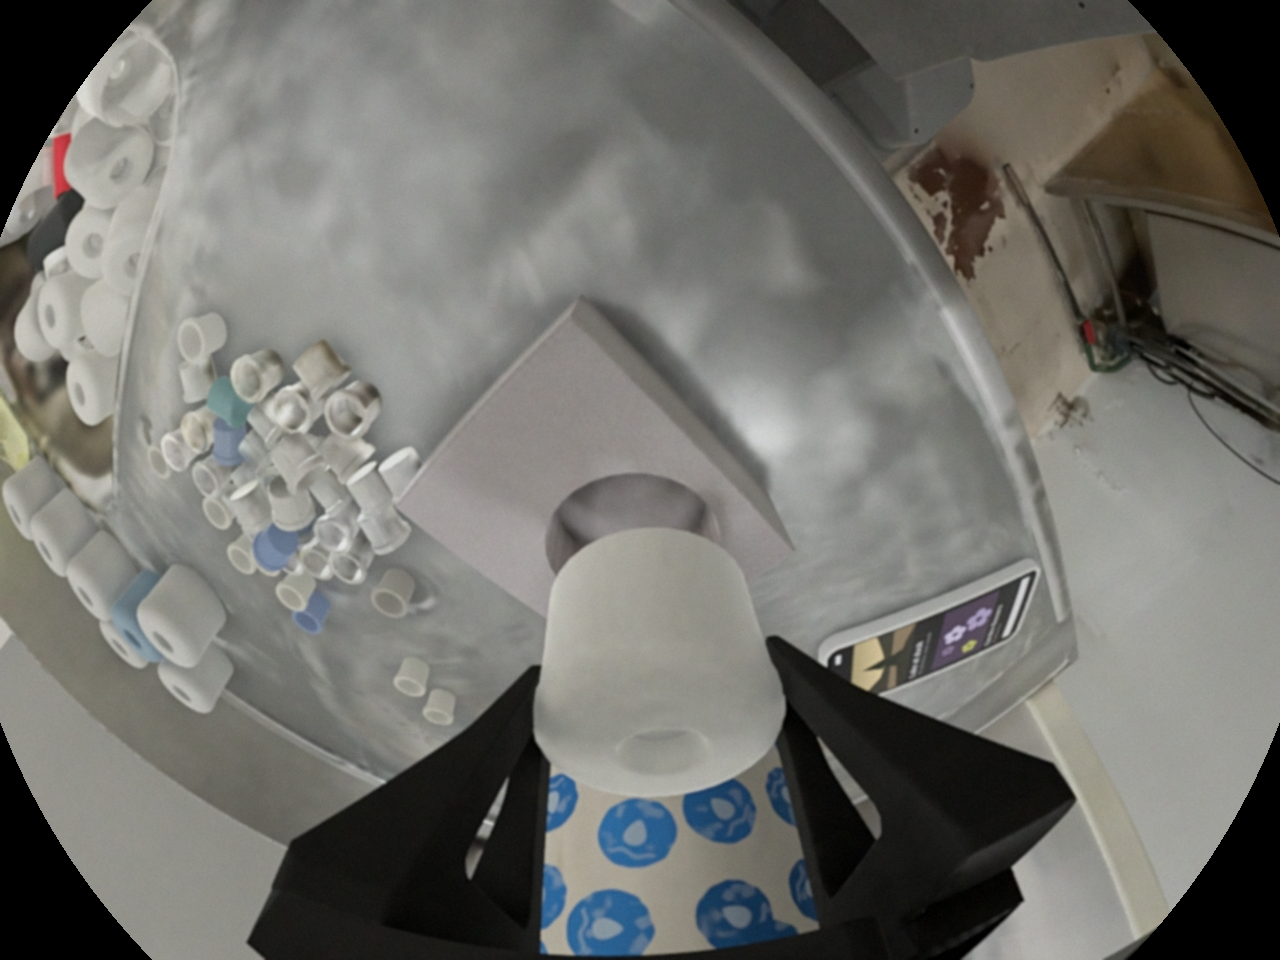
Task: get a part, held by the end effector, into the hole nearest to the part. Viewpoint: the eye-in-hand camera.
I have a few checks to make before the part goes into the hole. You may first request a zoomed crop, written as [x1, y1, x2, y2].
[320, 360, 830, 870]
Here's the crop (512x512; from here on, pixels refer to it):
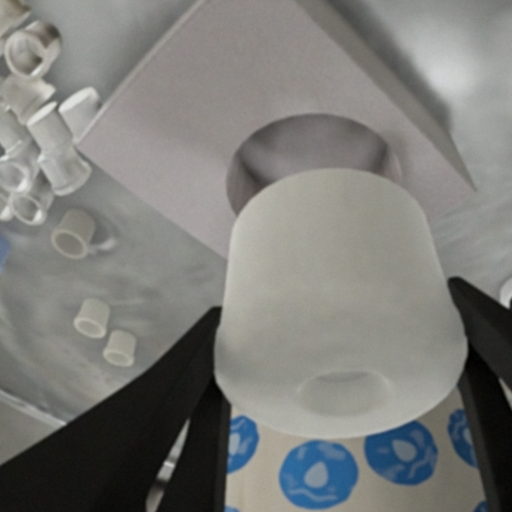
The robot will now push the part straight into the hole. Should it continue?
Not yet. Tilt the part's rear end 4 degrees away from the camera, pivoting on its leading end. Move the part 4.1 mm left. Then push it straight in.
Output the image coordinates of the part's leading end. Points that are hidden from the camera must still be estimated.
(330, 251)
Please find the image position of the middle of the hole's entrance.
(314, 190)
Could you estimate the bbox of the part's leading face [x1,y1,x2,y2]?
[231, 167, 429, 314]
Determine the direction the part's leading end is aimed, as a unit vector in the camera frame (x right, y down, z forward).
[-0.04, -0.45, 0.89]
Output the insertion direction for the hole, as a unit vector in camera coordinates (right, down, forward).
[-0.04, -0.51, 0.86]
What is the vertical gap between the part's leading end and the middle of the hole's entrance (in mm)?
28.7 mm
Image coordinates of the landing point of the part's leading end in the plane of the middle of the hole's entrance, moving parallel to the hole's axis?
(326, 189)
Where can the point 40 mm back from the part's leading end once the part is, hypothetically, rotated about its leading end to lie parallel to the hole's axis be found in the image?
(340, 372)
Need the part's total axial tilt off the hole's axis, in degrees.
4 degrees
